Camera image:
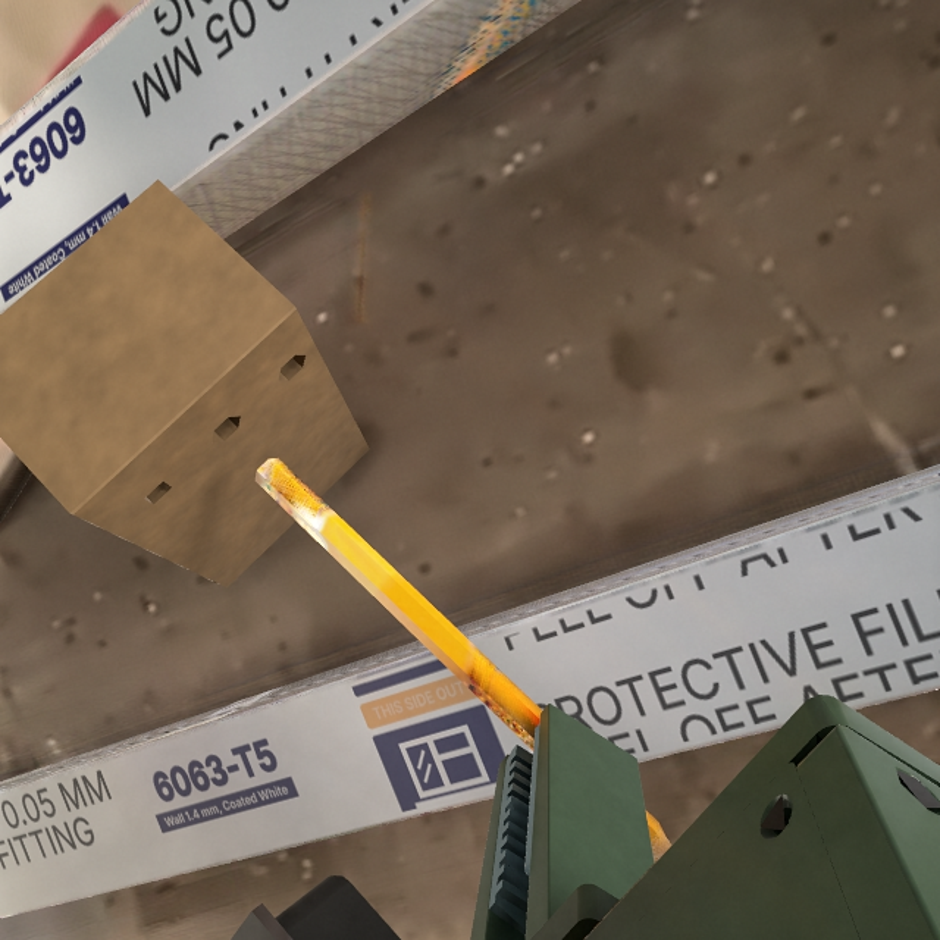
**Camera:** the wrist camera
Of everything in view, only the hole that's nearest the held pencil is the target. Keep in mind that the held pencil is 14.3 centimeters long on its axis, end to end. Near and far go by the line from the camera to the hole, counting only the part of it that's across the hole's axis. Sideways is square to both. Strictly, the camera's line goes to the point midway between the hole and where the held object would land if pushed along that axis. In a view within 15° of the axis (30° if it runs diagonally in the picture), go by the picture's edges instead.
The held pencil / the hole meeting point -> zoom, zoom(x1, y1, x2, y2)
zoom(180, 380, 350, 550)
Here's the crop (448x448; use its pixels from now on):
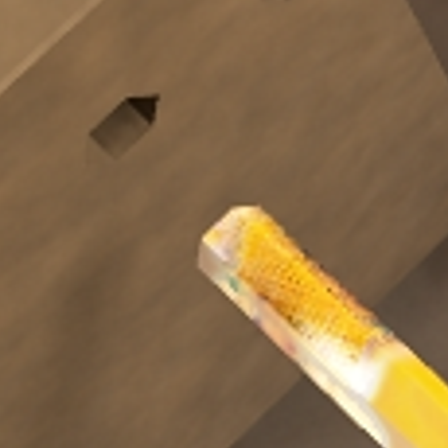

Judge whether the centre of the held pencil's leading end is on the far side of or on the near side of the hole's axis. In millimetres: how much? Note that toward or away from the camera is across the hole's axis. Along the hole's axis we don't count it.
1.8 mm to the far side
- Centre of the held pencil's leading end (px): (227, 235)
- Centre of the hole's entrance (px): (121, 130)
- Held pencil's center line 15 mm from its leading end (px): (332, 336)
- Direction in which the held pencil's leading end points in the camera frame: [-0.72, -0.64, 0.26]
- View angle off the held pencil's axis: 65 degrees
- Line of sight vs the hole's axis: 65 degrees
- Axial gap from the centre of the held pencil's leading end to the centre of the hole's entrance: 14.8 mm
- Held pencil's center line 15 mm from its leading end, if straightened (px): (332, 340)
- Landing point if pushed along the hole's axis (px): (127, 135)
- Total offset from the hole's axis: 1.8 mm
